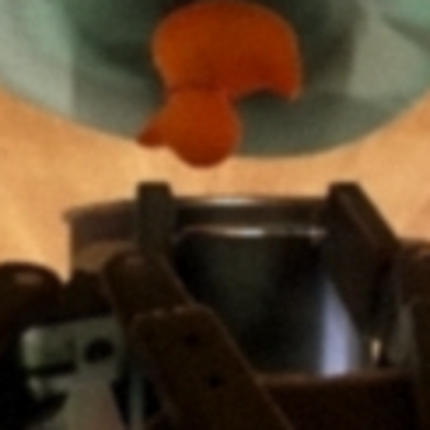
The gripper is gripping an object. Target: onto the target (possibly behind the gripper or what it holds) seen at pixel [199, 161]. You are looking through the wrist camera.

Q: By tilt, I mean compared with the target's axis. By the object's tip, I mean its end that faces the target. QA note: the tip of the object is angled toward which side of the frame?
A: Left
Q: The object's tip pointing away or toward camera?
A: toward
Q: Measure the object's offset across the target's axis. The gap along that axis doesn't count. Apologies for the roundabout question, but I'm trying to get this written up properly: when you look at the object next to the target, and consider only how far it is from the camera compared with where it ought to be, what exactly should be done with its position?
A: Move it closer to the camera
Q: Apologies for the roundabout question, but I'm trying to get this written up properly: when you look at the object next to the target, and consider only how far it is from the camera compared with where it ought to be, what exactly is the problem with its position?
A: It's too far from the camera
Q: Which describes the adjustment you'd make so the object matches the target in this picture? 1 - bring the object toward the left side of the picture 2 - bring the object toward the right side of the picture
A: 1
